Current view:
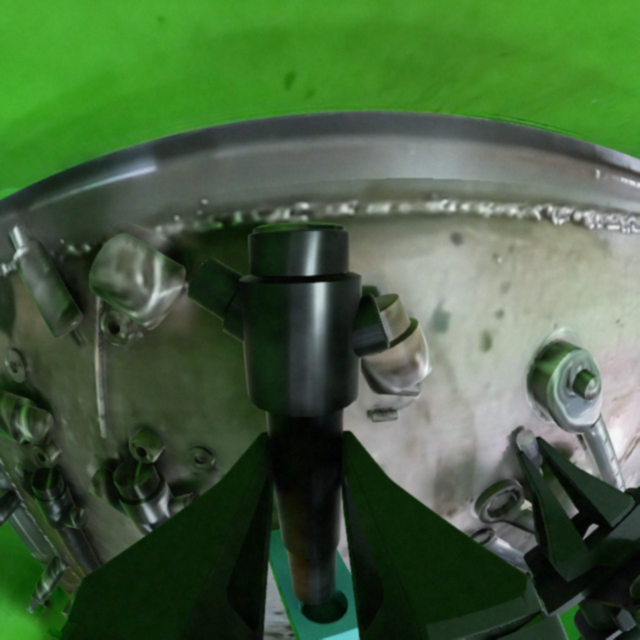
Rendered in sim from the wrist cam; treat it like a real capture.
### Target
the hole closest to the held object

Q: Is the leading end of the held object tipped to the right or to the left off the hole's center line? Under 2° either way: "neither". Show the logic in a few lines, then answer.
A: Leading end at (314,588)
50 mm back along its center line: (310,531)
If it were straight, that would be at (313,530)
The difference has a component of 3.0 px to the left
At about 2.53 px/mm, that's 3.0 / 2.53 = 1.2 mm
Its tail end leans asin(1.2 / 50) = 1° that way, so its leading end points to the right
=> neither
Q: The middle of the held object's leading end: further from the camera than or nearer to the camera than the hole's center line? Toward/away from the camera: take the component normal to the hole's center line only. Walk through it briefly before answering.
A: Leading end at (314,588), hole at (323,604)
Gap along the axis ≈ 8.8 mm
Pushed straight in, it lands at (314,596)
Its miss has a component of 8.0 px further from the camera
Scale that way ≈ 1.55 px/mm
Offset = 8.0 / 1.55 = 5.2 mm
=> Further
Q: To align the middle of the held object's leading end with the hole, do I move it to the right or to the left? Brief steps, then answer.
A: Leading end at (314,588), hole at (323,604)
Gap along the axis ≈ 8.8 mm
Pushed straight in, it lands at (314,596)
Its miss has a component of 9.3 px to the left
Scale that way ≈ 1.98 px/mm
Offset = 9.3 / 1.98 = 4.7 mm
=> Right
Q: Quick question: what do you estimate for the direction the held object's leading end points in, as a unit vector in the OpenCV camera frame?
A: [0.02, 0.97, 0.23]
